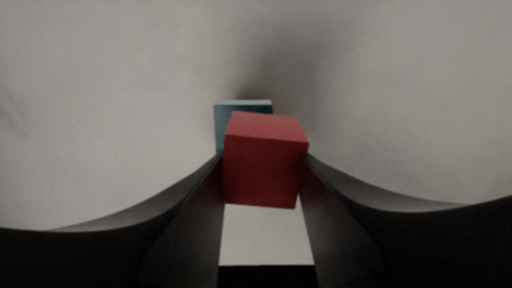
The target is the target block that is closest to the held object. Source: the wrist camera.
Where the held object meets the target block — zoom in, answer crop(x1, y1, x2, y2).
crop(200, 50, 360, 210)
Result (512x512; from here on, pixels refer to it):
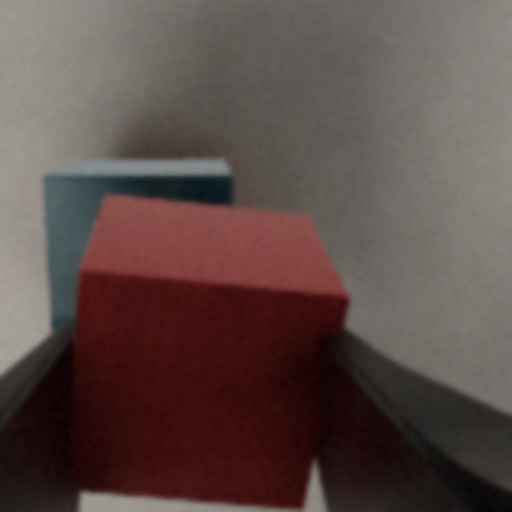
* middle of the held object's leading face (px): [195, 296]
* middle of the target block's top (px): [139, 267]
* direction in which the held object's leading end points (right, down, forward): [0.00, -0.41, 0.91]

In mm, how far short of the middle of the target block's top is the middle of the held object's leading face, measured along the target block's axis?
Can't tell exactly from nearly end-on: probably 0 to 12 mm. A side view would help.
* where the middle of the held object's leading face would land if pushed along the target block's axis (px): [194, 285]
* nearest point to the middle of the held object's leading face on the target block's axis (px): [137, 278]

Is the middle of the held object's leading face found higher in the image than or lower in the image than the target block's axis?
lower

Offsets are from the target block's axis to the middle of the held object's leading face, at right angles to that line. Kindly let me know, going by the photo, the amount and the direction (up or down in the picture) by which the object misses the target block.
Down, 3.9 mm

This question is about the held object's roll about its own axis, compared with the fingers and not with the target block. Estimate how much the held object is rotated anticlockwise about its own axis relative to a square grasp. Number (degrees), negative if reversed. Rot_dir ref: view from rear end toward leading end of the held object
-10

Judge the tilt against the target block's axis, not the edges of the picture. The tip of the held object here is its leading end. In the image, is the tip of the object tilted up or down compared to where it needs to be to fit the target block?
up

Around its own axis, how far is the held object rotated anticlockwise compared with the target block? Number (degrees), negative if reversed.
-6

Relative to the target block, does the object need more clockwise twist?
No.
